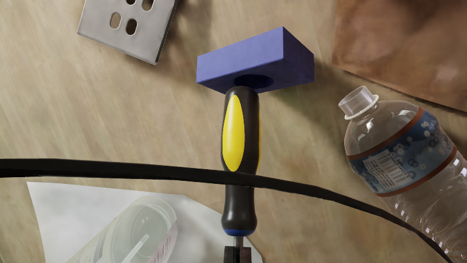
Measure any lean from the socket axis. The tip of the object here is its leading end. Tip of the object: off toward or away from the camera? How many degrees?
Away, 4°
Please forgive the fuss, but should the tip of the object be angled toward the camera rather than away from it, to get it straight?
Yes
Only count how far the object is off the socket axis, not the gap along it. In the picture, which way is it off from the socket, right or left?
left
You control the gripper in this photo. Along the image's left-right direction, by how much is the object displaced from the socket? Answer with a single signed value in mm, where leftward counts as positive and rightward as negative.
+8.0 mm
